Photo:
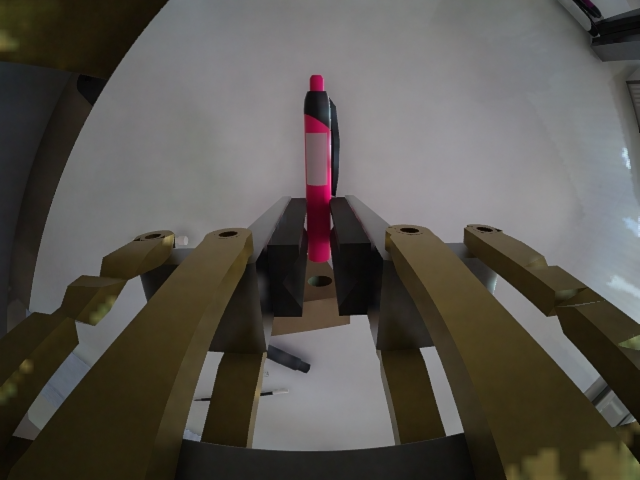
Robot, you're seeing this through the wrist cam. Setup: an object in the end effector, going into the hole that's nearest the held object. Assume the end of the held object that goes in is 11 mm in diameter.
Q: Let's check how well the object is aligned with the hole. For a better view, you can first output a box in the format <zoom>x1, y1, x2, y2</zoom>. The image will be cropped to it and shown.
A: <zoom>250, 180, 390, 320</zoom>
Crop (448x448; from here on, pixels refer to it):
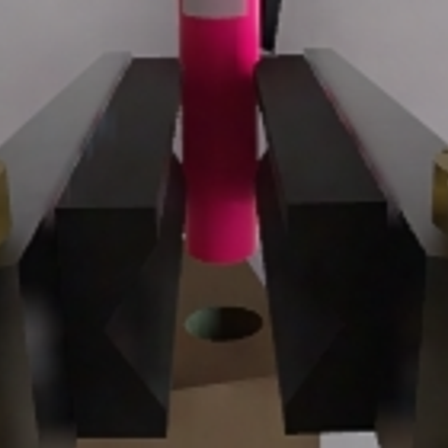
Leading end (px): [221, 246]
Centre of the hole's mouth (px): [224, 323]
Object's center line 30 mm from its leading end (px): [218, 56]
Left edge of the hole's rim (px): [184, 324]
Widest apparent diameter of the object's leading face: 72 px
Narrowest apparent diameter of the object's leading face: 34 px
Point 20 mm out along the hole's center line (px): [220, 205]
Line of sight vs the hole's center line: 63°
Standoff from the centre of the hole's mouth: 14 mm
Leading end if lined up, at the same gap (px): [221, 242]
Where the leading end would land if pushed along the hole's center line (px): [224, 327]
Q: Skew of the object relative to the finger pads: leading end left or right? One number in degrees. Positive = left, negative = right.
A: 0
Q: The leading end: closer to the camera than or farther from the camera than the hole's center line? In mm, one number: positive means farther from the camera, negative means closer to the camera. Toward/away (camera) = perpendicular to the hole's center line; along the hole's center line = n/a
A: -2
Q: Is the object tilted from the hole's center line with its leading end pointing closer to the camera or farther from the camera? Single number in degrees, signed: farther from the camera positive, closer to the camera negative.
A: 6
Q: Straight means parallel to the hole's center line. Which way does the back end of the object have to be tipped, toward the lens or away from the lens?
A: Away from the lens
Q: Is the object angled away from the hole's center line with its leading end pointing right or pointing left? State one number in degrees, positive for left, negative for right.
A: 1
